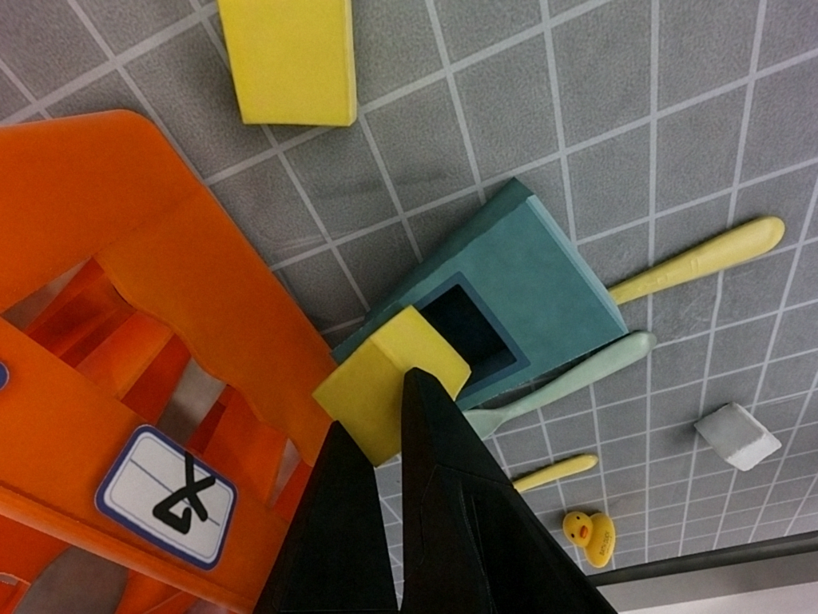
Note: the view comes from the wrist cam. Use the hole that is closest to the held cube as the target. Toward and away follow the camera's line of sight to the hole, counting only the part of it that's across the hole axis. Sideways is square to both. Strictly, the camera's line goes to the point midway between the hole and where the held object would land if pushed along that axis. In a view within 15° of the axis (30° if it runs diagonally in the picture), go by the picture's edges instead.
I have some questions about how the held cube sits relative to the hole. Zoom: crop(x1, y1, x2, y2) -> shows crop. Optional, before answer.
crop(240, 180, 590, 530)
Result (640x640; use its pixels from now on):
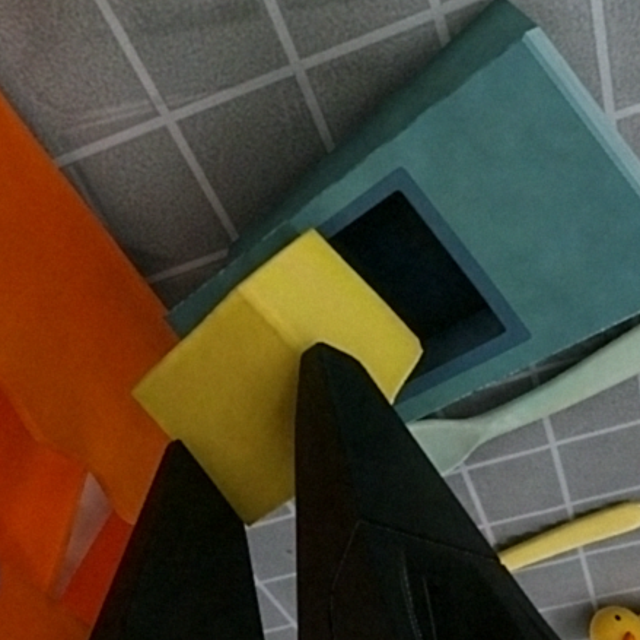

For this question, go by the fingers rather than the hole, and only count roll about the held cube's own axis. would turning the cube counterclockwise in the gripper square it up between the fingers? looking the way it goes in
no

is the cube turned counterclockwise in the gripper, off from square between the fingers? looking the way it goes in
yes

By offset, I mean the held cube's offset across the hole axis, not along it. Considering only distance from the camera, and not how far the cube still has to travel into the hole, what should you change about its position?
Move it closer to the camera

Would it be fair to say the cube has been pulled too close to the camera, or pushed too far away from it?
pushed

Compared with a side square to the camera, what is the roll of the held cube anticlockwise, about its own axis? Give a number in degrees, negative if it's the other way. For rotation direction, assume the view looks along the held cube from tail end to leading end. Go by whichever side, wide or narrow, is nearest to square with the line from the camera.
-10

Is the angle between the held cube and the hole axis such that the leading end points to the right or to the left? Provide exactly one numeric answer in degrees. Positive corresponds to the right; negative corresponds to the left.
-1

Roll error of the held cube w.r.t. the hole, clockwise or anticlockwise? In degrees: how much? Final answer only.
6 degrees anticlockwise
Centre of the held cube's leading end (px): (315, 329)
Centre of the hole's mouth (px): (385, 301)
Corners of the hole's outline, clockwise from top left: (277, 275), (399, 186), (508, 331), (373, 401)
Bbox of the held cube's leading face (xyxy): [218, 224, 426, 424]
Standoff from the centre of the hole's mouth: 4 mm
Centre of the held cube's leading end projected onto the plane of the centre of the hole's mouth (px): (322, 321)
